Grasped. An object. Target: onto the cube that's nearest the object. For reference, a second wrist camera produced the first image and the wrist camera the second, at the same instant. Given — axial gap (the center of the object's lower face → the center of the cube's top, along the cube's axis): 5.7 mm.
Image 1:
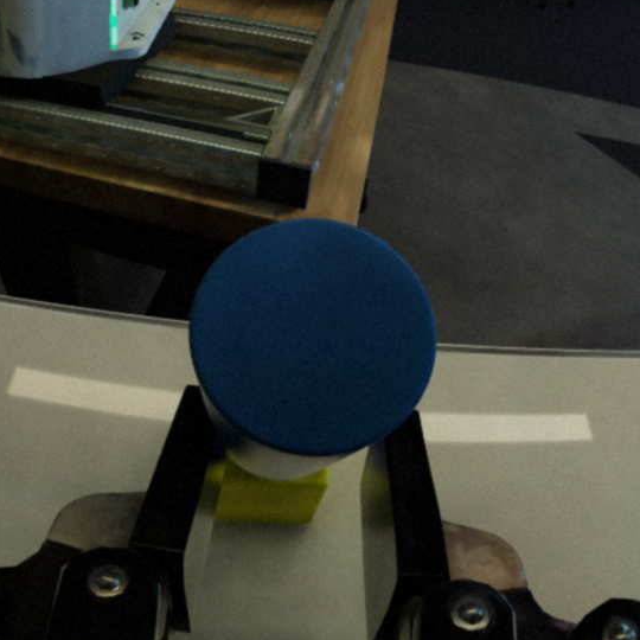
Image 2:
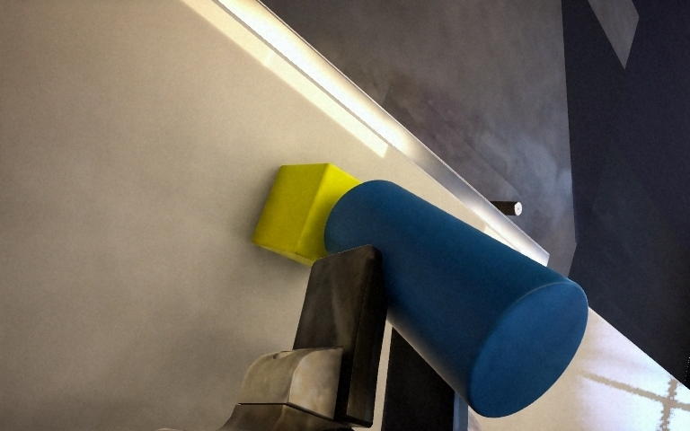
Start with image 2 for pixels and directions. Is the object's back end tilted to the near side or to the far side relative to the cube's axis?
near side

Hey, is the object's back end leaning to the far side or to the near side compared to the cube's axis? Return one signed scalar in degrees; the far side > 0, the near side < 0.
-7

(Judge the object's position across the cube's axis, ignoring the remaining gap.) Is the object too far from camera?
Yes

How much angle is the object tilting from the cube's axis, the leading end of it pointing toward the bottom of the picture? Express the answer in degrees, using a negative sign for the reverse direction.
-19

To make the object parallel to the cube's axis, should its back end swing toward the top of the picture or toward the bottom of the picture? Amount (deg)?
19° up
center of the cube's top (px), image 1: (263, 426)
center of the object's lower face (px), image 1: (281, 411)
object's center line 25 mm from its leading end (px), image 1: (292, 389)
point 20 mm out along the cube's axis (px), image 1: (271, 379)
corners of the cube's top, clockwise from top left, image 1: (204, 370), (323, 376), (330, 485), (196, 481)
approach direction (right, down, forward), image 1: [-0.12, 0.75, 0.65]
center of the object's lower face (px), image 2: (369, 227)
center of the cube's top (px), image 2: (348, 224)
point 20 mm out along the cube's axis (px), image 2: (395, 230)
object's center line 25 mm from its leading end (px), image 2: (419, 266)
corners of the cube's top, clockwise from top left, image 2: (329, 160), (393, 199), (365, 283), (294, 253)
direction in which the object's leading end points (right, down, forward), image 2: [-0.45, -0.37, 0.81]
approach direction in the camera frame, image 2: [-0.62, -0.06, 0.78]
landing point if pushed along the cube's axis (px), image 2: (357, 226)
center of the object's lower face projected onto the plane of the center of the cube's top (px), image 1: (279, 423)

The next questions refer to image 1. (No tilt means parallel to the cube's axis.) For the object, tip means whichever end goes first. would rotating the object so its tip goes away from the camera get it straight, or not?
no
